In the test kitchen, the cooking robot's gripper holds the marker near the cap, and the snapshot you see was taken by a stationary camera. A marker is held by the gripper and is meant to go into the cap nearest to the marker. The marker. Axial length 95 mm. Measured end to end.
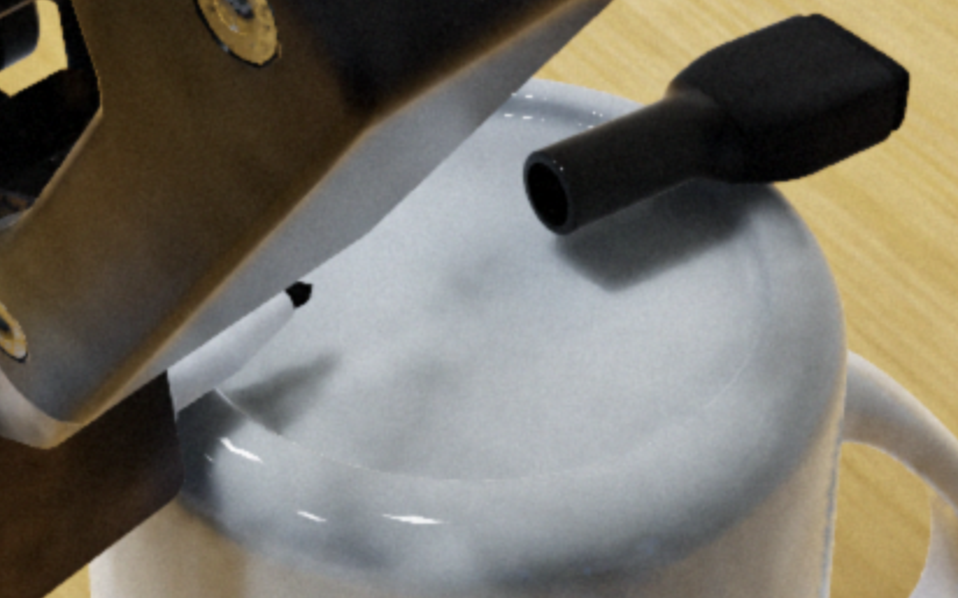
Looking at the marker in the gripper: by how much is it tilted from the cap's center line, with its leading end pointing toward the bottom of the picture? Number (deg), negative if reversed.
-7
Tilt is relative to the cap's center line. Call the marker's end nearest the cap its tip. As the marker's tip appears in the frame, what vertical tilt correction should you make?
Tip tilted down
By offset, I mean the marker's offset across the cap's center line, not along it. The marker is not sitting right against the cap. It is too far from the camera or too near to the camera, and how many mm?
Too far from the camera, by 2.2 mm.
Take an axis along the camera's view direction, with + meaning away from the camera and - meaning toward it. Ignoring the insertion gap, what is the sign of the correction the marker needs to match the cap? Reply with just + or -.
-
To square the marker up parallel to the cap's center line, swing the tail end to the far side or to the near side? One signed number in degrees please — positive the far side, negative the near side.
9
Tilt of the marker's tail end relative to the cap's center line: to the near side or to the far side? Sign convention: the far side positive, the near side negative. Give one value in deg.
-9
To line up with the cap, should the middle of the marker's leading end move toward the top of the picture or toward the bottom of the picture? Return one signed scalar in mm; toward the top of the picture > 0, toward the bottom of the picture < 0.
-0.9
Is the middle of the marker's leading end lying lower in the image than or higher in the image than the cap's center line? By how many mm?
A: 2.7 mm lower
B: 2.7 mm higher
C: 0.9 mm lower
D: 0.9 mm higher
D
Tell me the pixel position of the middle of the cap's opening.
[548, 194]
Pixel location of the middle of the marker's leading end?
[313, 284]
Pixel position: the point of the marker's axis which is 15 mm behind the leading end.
[196, 356]
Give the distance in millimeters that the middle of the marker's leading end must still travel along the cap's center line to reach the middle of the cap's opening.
27.8 mm
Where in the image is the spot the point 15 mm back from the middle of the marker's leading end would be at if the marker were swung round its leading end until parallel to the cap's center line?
[178, 341]
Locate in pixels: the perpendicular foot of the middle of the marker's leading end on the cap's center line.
[324, 289]
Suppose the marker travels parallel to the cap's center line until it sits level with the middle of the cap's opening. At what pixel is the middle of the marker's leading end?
[535, 191]
